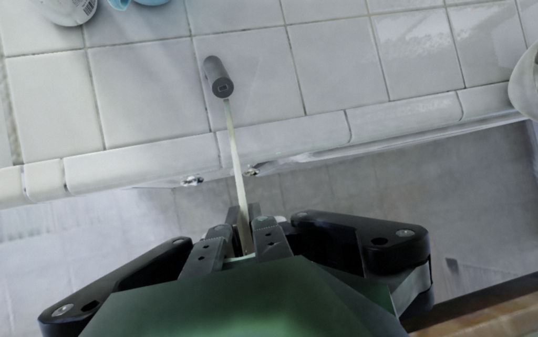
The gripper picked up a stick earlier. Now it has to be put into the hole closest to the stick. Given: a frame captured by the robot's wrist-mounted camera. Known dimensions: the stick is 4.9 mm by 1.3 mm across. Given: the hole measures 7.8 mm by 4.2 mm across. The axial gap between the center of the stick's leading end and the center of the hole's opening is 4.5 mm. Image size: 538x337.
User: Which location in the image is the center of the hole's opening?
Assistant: (223, 88)

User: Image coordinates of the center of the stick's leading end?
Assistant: (226, 99)

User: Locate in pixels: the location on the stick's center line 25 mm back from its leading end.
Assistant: (228, 116)

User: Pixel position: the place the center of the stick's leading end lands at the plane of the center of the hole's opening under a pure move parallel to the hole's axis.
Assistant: (225, 97)

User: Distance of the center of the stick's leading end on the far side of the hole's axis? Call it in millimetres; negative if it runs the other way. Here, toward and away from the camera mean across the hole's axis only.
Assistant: 9.1

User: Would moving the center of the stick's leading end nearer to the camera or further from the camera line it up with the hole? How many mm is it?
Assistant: 9.1 mm nearer

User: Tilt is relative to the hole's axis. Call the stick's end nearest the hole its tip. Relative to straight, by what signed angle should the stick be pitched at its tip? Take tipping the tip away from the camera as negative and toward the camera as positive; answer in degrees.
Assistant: -6°

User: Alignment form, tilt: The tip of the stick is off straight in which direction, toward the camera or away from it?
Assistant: The tip is off straight by 6° toward the camera.

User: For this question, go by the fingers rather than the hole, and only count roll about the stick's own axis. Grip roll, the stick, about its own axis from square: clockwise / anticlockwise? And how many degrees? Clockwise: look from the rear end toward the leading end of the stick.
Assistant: Unclear from this view: probably between 33° clockwise and 11° anticlockwise. A closer look or another angle would help.

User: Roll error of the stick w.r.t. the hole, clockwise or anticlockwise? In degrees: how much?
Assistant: Can't tell exactly from this view: probably between 16° clockwise and 29° anticlockwise. I'd look again from closer, or from another side.

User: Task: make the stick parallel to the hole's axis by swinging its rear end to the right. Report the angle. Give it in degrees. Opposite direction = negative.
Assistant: 8

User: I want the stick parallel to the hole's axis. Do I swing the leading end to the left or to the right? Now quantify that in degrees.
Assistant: 8° left
